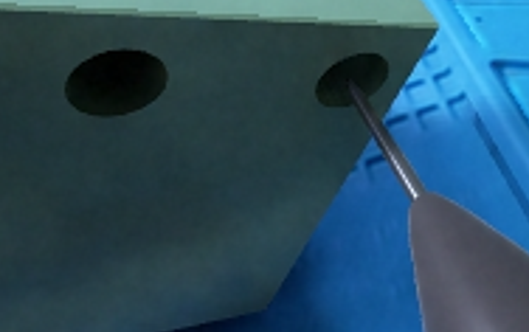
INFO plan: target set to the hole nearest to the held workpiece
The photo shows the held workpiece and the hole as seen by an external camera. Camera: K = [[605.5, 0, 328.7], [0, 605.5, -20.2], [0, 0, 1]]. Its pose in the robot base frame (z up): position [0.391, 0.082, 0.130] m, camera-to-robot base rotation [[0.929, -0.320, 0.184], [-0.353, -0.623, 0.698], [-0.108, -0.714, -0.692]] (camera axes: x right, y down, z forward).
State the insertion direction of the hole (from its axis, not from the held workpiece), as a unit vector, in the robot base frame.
[0.00, 1.00, 0.00]
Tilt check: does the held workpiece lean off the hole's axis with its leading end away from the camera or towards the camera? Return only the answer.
Away
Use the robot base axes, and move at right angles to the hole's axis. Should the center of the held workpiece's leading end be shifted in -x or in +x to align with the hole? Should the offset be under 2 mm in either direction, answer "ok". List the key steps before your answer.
Move right ≈ 0.6 mm, along [0.98, 0.00, 0.20]
Move away from the camera ≈ 1.6 mm, along [0.20, 0.00, -0.98]
x: 0.6 × 0.98 + 1.6 × 0.2 = 0.9 mm
Final answer: ok
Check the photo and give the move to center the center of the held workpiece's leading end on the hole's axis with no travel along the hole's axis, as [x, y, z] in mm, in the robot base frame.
[0.9, 0.0, -1.4]
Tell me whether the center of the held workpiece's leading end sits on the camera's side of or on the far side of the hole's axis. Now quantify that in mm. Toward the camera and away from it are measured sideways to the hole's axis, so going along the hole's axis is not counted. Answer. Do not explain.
Camera's side, 1.6 mm
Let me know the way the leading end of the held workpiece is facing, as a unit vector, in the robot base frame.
[0.01, 0.95, -0.32]
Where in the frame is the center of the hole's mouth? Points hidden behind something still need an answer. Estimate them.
x=352, y=81
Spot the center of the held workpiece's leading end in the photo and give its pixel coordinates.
x=347, y=81
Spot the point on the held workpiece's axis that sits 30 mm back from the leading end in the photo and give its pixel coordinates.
x=458, y=258
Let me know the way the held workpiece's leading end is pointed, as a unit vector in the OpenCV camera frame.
[-0.29, -0.36, 0.89]
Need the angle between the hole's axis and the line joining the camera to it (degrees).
55 degrees
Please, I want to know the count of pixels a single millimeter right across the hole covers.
7.5
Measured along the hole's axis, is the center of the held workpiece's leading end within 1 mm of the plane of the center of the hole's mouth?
Yes
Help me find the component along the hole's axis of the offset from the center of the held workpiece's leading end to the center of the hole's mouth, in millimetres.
0.7 mm
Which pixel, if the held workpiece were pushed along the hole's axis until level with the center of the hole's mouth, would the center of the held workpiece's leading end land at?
x=345, y=76
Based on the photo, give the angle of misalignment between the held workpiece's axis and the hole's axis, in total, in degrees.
19 degrees
